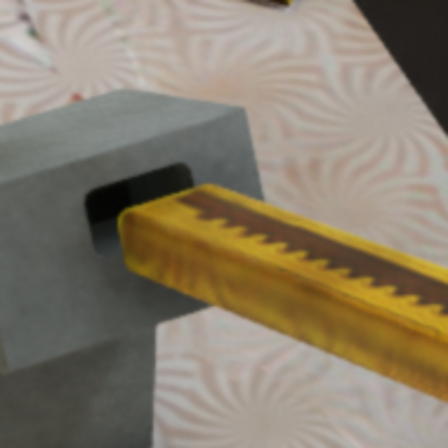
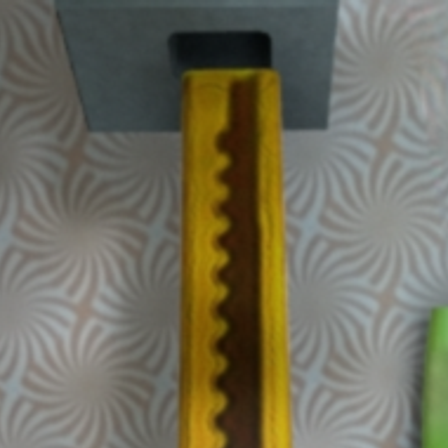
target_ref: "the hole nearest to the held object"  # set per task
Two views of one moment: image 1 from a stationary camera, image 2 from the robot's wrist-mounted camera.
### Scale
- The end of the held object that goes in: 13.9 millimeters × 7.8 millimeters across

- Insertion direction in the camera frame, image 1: [-0.43, -0.14, 0.89]

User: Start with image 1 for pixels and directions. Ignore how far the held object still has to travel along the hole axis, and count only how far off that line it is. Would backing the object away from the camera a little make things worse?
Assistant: Yes
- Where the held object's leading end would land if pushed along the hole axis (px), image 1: [157, 223]
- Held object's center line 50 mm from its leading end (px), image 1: [379, 308]
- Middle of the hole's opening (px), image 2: [220, 57]
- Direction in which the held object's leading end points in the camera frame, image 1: [-0.45, -0.21, 0.87]

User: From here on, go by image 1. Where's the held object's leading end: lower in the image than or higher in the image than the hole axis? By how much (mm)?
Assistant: Lower, 1.2 mm

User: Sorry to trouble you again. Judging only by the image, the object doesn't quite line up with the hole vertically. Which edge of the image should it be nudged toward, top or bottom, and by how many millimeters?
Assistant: Top, 1.2 mm

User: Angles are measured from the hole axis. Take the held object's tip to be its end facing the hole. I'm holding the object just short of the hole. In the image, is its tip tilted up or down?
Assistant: Up
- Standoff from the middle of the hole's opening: 3.0 mm
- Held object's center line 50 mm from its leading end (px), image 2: [234, 407]
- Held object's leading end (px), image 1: [168, 226]
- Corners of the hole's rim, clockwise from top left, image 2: [166, 32], [271, 31], [271, 81], [172, 82]

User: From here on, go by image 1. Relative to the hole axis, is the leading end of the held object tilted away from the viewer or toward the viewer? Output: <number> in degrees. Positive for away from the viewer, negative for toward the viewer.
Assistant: -3

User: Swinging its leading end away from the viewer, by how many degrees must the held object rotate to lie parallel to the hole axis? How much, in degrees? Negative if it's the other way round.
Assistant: +3
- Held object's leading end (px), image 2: [231, 85]
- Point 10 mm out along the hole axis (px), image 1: [179, 218]

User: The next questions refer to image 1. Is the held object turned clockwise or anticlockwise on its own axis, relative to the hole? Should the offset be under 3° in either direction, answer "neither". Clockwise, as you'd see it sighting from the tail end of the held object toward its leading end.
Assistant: neither
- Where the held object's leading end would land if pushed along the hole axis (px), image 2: [231, 69]
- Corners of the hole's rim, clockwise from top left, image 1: [81, 192], [188, 159], [203, 227], [96, 261]

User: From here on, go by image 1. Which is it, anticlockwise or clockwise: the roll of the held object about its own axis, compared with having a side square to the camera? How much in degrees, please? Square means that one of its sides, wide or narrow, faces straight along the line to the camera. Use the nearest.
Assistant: Anticlockwise, 35°
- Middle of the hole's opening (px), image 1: [142, 210]
